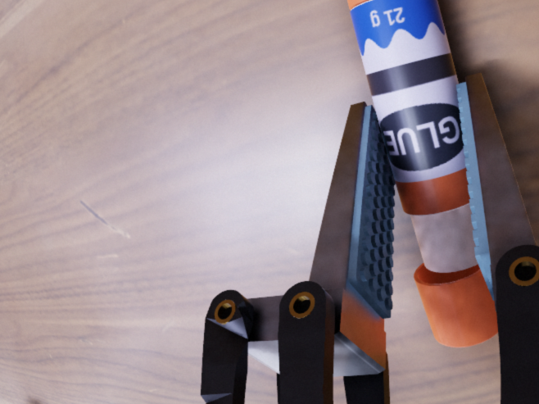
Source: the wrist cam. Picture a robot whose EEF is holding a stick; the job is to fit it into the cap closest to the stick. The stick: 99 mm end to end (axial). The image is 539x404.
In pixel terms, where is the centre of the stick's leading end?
(458, 255)

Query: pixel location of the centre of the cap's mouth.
(451, 265)

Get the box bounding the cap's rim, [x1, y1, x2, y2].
[417, 249, 486, 283]

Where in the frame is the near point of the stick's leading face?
(462, 270)

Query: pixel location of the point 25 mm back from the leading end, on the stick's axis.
(439, 184)

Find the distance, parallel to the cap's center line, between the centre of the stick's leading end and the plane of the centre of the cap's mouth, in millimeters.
2 mm

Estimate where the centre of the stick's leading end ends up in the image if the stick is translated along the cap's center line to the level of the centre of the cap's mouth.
(460, 261)

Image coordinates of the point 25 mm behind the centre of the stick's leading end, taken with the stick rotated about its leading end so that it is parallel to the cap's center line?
(438, 184)

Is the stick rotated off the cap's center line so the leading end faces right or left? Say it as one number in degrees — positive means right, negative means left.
-1.2

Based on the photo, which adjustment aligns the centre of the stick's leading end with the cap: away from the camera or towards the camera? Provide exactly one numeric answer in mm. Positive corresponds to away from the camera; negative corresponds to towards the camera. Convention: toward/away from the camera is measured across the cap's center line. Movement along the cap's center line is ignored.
-1

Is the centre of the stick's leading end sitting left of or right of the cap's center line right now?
Right

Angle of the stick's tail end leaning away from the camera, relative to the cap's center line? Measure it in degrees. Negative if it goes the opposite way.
-1.0

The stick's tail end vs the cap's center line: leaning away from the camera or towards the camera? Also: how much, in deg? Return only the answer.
1.0° towards

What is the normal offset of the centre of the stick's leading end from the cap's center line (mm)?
3
